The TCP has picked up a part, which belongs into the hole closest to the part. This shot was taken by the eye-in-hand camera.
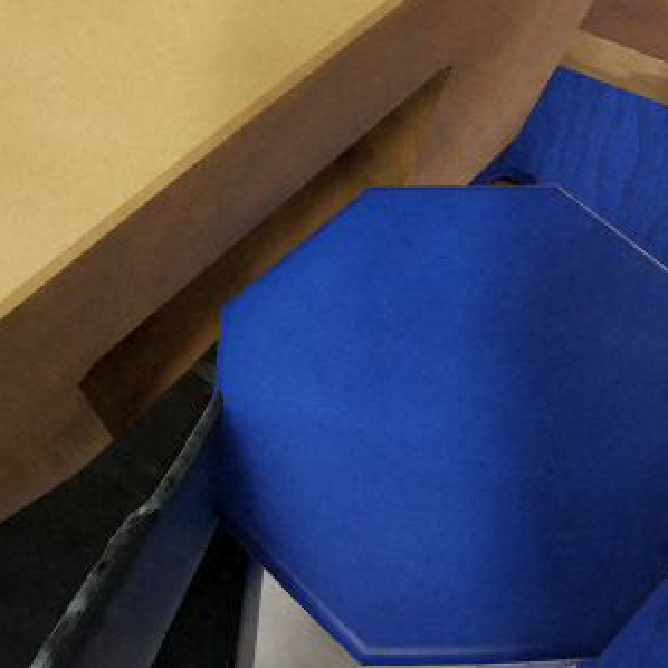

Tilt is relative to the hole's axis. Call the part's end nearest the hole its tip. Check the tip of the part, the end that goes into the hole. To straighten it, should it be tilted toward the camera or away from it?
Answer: Toward the camera
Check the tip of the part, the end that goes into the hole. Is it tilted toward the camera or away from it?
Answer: Away from it
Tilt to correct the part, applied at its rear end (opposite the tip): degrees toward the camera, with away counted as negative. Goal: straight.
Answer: -12°
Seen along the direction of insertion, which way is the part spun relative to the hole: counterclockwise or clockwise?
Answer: It's spun counterclockwise.
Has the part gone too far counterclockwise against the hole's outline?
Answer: Yes
